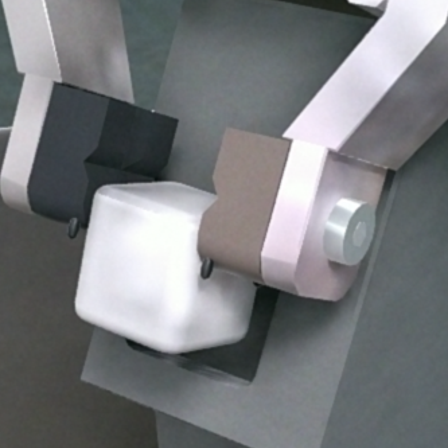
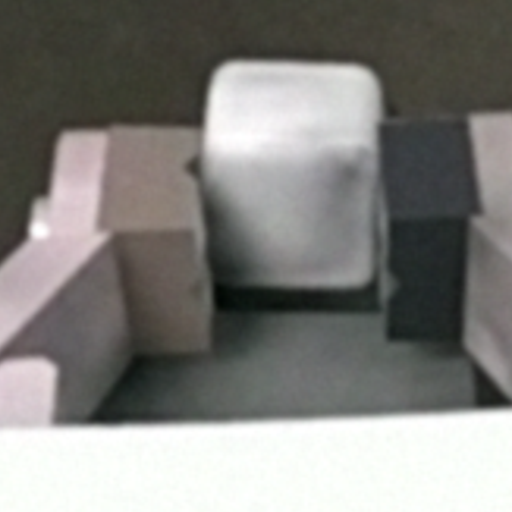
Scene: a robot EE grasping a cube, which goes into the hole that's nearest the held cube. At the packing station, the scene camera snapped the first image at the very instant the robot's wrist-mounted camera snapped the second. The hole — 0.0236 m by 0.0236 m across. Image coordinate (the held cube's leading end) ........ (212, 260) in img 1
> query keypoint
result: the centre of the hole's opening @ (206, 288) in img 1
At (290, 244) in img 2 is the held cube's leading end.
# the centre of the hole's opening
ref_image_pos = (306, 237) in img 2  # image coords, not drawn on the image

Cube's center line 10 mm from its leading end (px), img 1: (168, 265)
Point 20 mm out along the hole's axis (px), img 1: (120, 275)
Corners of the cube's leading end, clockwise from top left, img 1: (175, 179), (278, 213), (251, 342), (151, 303)
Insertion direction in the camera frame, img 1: [0.61, 0.05, 0.79]
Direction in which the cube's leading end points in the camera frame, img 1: [0.64, -0.12, 0.76]
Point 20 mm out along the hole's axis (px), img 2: (313, 103)
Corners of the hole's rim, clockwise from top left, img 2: (206, 166), (403, 170), (415, 314), (199, 311)
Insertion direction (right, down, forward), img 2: [-0.05, 0.78, 0.62]
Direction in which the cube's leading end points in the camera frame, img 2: [-0.04, 0.88, 0.48]
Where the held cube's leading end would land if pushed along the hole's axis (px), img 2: (289, 264)
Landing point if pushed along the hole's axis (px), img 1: (225, 262)
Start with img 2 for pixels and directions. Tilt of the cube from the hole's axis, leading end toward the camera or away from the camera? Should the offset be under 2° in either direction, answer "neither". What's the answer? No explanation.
Toward
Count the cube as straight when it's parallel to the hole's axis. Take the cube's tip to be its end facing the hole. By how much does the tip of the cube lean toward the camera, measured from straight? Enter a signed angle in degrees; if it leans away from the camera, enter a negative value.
10°
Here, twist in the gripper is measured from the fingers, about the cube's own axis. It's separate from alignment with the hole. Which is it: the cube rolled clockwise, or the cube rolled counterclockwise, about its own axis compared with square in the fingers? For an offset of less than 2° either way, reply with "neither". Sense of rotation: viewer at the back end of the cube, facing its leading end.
neither
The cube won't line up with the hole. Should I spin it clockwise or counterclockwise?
Spin it 2° counterclockwise.
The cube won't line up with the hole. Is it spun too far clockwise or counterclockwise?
It's spun 2° too far clockwise.
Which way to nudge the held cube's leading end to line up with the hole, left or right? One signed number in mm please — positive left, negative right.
-1.8
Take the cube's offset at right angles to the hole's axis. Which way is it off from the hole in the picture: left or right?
Left
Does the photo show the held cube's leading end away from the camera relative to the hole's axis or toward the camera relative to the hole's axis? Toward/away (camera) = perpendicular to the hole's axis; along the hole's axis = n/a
Toward
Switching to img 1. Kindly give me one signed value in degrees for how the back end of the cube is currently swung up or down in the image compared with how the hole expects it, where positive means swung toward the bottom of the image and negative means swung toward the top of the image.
+10°
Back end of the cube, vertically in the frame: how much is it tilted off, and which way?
10°, down
